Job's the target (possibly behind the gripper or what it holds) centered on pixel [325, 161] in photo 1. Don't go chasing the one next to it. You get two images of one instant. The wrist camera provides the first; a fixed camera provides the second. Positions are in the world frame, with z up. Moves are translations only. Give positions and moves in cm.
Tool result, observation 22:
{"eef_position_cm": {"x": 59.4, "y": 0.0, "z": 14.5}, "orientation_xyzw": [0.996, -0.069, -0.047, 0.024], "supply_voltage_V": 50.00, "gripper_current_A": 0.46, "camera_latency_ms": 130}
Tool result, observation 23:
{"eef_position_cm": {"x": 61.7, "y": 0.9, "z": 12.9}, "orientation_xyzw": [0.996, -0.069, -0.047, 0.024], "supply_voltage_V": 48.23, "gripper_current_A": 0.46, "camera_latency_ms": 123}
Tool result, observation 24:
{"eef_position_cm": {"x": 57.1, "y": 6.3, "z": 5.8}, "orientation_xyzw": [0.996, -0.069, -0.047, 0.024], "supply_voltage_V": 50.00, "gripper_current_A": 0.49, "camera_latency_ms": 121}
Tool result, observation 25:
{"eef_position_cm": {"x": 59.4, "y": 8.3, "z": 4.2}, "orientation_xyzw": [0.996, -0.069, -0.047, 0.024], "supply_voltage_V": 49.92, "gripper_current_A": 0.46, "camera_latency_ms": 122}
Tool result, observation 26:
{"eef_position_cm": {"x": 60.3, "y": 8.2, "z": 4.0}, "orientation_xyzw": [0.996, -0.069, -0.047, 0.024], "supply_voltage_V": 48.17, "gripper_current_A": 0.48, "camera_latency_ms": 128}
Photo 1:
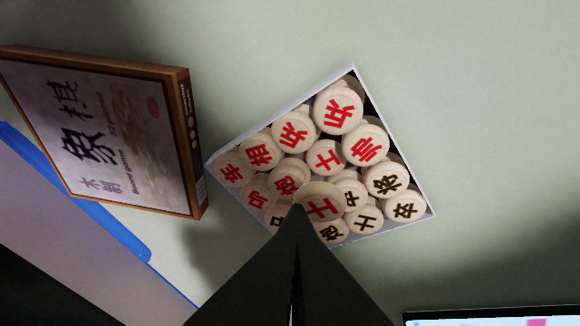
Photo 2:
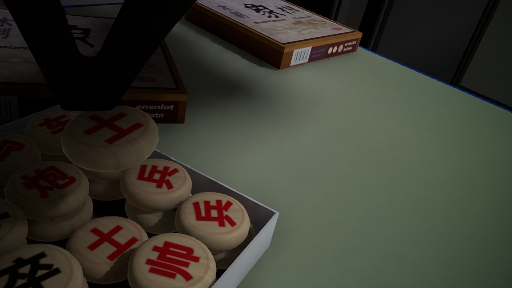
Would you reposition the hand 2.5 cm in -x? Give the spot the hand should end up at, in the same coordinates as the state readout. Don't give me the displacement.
{"x": 57.8, "y": 8.2, "z": 4.0}

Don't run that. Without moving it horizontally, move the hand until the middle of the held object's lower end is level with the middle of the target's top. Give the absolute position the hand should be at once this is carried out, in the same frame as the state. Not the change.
{"x": 60.3, "y": 8.2, "z": 0.5}

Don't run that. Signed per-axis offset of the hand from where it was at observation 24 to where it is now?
{"x": 3.2, "y": 1.9, "z": -1.8}
